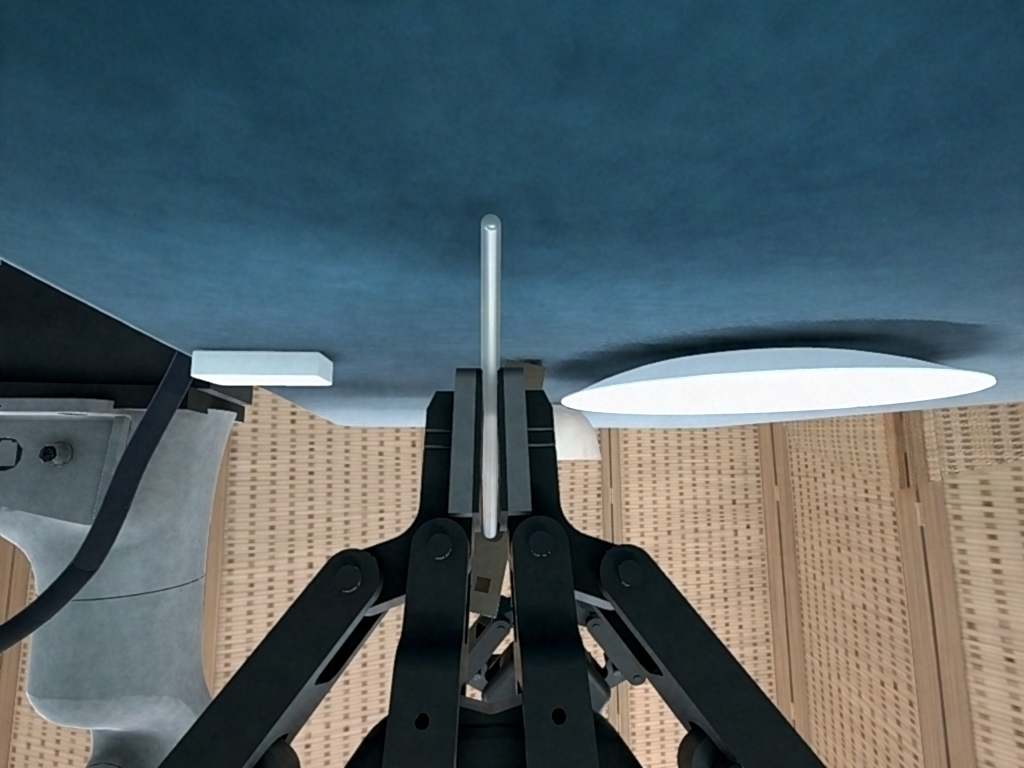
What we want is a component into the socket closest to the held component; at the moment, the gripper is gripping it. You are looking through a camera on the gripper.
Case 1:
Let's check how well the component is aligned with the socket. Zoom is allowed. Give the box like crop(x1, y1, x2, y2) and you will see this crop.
crop(450, 480, 550, 580)
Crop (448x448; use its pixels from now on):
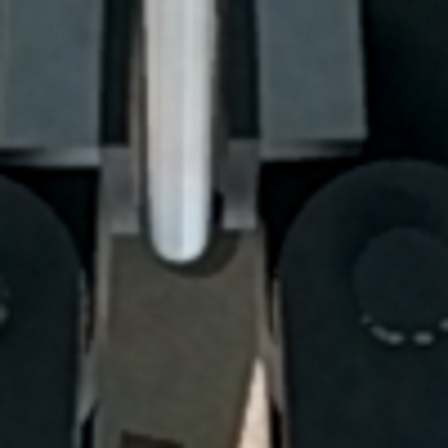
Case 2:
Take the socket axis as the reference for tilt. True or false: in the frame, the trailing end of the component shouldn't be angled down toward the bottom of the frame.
False
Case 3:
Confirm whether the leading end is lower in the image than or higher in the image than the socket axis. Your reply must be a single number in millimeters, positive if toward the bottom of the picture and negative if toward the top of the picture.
-2
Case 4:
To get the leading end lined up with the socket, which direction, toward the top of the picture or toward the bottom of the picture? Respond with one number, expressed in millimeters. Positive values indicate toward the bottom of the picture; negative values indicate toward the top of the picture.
+2
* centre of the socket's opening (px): (195, 232)
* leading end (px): (179, 235)
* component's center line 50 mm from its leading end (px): (179, 53)
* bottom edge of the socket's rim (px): (195, 279)
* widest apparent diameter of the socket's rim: 93 px
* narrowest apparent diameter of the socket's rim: 89 px
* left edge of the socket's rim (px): (150, 232)
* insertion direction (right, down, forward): [-0.03, 0.13, 0.99]
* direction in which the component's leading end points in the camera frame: [-0.04, 0.55, 0.83]
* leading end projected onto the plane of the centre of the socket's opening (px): (180, 217)
